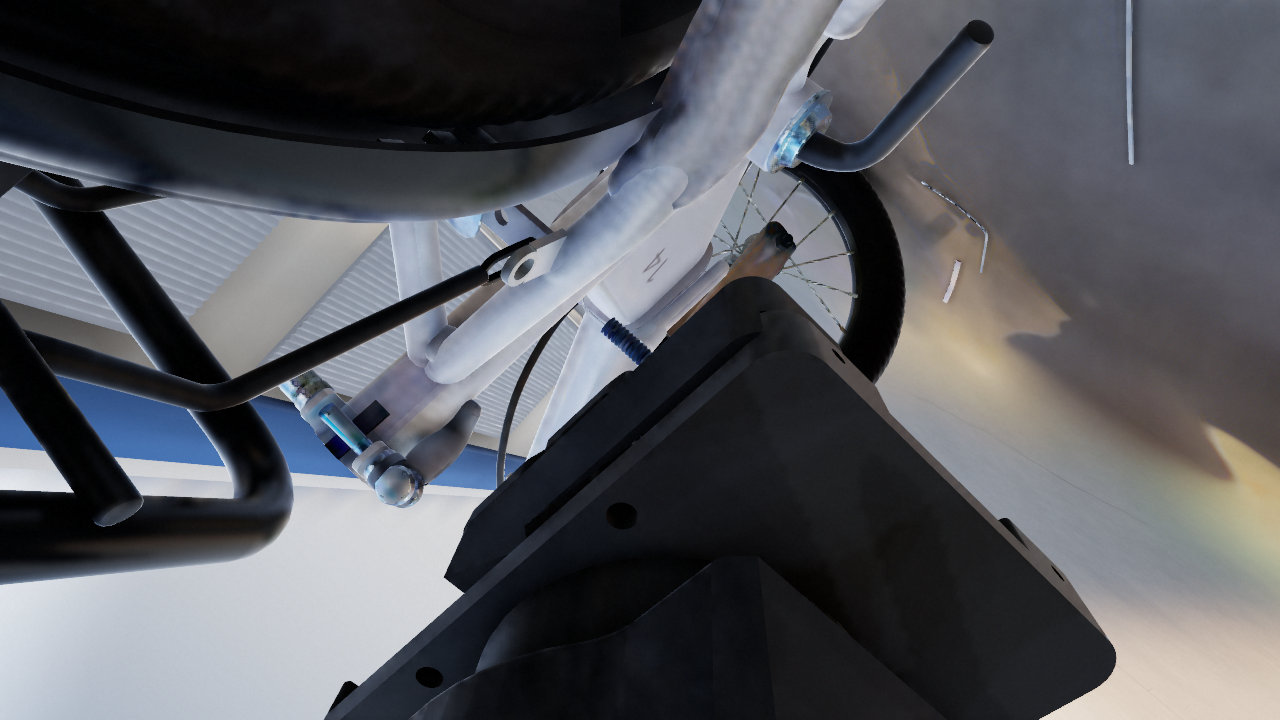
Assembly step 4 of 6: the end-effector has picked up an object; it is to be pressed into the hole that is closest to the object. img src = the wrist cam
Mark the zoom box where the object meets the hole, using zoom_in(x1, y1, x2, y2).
zoom_in(480, 200, 670, 390)
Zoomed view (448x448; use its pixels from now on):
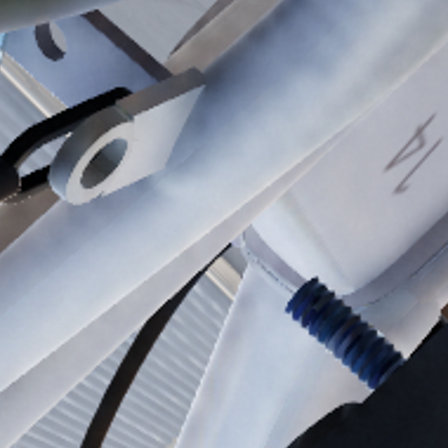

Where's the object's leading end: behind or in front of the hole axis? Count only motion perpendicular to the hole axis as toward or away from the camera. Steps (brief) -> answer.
Leading end at (301, 295), hole at (104, 163)
Gap along the axis ≈ 25.8 mm
Pushed straight in, it lands at (145, 151)
Its miss has a component of 22.6 px away from the viewer
Scale that way ≈ 3.38 px/mm
Offset = 22.6 / 3.38 = 6.7 mm
=> Behind

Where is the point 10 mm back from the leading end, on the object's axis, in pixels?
(365, 352)

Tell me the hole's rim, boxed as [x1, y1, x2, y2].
[80, 138, 127, 188]

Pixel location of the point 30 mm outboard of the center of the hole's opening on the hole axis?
(291, 337)

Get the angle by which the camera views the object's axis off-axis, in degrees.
76

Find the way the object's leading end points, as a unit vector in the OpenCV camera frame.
[-0.73, -0.66, 0.18]

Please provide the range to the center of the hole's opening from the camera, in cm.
20.1 cm

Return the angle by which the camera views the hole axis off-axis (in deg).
67

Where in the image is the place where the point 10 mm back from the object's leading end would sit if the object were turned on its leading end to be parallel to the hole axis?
(364, 353)

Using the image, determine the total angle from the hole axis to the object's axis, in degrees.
1
